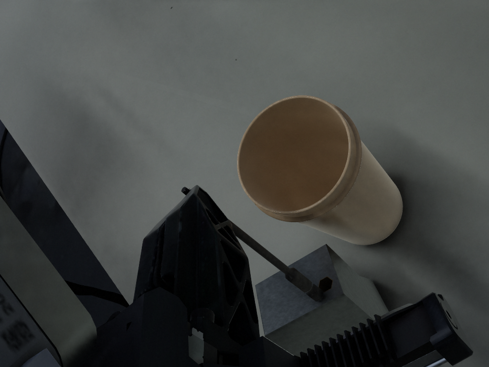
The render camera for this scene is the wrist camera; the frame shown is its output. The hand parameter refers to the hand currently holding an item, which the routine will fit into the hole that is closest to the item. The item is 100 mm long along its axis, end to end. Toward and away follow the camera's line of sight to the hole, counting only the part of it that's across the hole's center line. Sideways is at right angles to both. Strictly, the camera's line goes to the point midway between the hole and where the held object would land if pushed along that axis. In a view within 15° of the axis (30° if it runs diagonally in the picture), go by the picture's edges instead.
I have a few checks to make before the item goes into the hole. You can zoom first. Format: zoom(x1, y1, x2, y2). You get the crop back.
zoom(250, 240, 350, 340)
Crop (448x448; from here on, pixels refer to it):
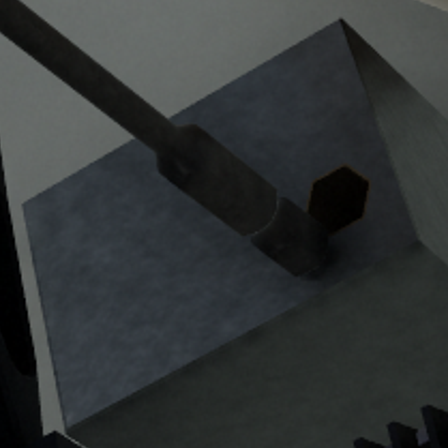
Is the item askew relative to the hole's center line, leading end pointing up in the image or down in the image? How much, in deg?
up, 1 degree
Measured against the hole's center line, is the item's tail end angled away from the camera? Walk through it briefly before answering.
If it were straight, the item would be seen about 39° from end-on
It's seen about 38° from end-on
Its tail end leans 39 - 38 = 1° towards the camera, so its leading end points away from the camera
Answer: no
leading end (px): (306, 249)
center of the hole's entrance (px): (337, 199)
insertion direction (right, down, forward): [0.60, 0.55, 0.58]
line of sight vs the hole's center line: 40 degrees
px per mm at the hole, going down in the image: 9.0
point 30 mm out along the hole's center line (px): (192, 73)
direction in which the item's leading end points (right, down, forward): [0.59, 0.53, 0.60]
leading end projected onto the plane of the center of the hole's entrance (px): (310, 253)
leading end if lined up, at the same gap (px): (333, 195)
